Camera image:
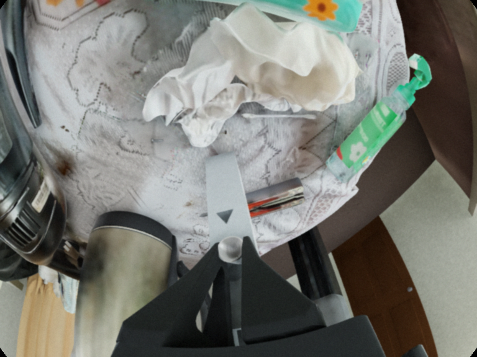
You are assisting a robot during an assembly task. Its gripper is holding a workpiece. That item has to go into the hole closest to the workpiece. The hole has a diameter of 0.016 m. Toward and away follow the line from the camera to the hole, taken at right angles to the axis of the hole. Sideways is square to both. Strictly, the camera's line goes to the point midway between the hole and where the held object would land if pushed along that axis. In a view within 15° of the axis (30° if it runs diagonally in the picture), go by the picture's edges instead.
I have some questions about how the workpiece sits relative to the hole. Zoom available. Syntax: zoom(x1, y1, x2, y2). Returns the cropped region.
zoom(200, 210, 300, 310)
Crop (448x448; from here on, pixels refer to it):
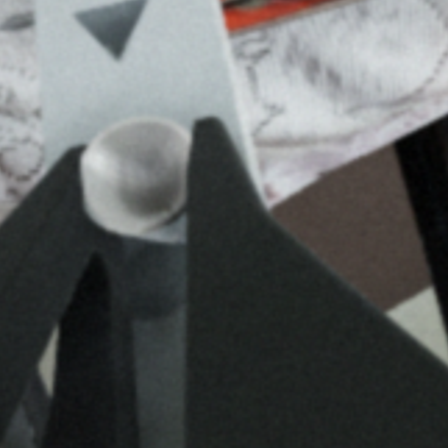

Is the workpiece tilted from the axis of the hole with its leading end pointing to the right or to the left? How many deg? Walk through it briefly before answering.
Leading end at [172, 224]
10 mm back along its center line: [156, 198]
If it were straight, that would be at [156, 195]
The difference has a component of 1.8 px to the left
At about 7.7 px/mm, that's 1.8 / 7.7 = 0.2 mm
Its rear end leans asin(0.2 / 10) = 1° that way, so its leading end points to the right
=> right, 1°

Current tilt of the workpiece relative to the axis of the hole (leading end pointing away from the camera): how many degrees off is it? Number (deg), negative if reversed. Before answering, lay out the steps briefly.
Leading end at [172, 224]
10 mm back along its center line: [156, 198]
If it were straight, that would be at [156, 195]
The difference has a component of 2.7 px nearer to the camera
At about 6.77 px/mm, that's 2.7 / 6.77 = 0.4 mm
Its rear end leans asin(0.4 / 10) = 2° that way, so its leading end points further from the camera
=> 2

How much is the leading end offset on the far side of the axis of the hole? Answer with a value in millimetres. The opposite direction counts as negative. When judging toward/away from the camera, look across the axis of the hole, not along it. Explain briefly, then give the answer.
Leading end at [172, 224], hole at [147, 265]
Gap along the axis ≈ 0.6 mm
Pushed straight in, it lands at [173, 225]
Its miss has a component of 20.6 px further from the camera
Scale that way ≈ 6.47 px/mm
Offset = 20.6 / 6.47 = 3.2 mm
=> 3.2

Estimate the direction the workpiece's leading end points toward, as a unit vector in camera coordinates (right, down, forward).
[0.21, 0.67, 0.71]

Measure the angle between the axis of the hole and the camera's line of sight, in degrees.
24°

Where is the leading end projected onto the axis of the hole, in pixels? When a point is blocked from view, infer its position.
[146, 263]

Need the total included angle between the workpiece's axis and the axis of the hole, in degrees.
3°
